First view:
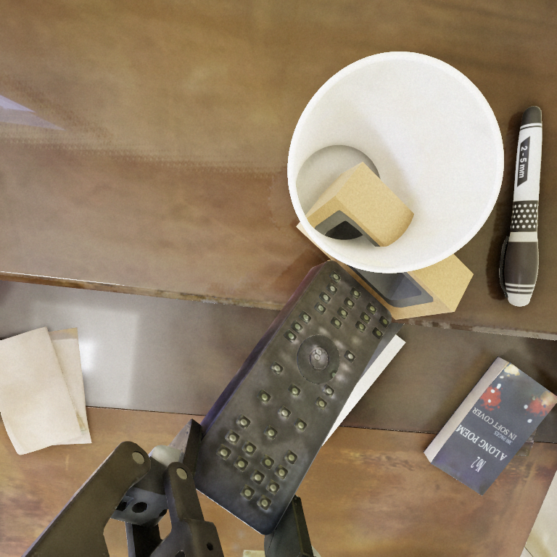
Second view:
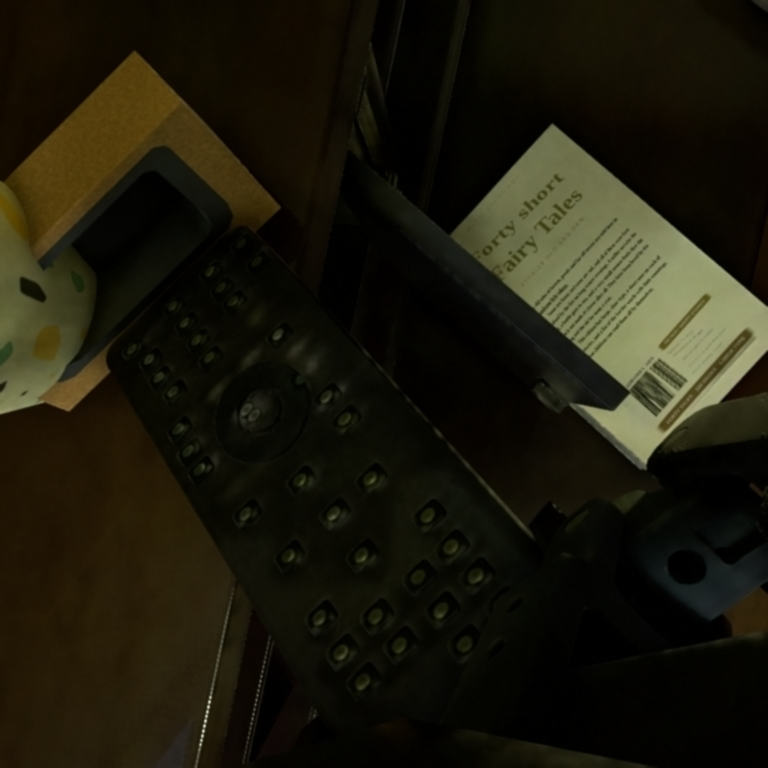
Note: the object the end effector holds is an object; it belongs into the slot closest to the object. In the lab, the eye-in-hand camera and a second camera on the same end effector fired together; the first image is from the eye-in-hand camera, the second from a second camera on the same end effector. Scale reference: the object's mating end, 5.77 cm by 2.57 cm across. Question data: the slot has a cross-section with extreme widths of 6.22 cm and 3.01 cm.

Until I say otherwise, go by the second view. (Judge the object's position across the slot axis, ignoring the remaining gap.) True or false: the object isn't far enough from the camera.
False
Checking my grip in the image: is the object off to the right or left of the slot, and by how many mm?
Right, 16 mm
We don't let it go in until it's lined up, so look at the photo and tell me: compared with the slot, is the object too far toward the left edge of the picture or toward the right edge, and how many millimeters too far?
Toward the right edge, 16 mm
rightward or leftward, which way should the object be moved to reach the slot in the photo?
leftward
